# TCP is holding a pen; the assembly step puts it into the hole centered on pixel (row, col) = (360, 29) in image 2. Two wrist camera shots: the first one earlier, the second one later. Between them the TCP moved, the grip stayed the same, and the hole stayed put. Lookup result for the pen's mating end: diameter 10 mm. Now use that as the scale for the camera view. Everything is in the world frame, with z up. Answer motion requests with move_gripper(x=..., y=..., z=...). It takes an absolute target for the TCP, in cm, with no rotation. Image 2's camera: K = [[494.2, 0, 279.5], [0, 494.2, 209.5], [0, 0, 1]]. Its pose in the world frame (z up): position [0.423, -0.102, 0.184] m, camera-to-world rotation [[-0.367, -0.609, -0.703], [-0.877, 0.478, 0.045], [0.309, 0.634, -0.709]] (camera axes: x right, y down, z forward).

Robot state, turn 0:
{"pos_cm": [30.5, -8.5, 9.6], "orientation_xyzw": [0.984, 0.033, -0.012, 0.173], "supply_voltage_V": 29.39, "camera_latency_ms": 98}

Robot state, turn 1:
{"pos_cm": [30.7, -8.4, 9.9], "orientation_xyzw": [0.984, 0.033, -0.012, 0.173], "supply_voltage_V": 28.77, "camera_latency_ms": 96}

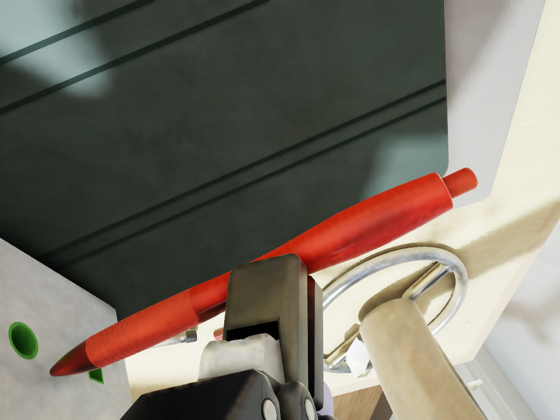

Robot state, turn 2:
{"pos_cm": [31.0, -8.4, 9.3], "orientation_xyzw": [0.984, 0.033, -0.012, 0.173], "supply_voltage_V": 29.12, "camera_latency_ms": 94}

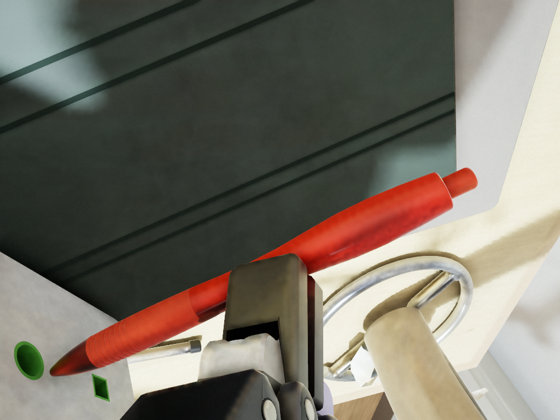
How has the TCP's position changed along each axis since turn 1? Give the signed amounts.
[0.3, 0.0, -0.6]
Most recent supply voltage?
29.12 V
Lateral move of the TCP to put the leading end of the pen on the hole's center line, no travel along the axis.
move_gripper(x=31.7, y=-8.4, z=9.0)
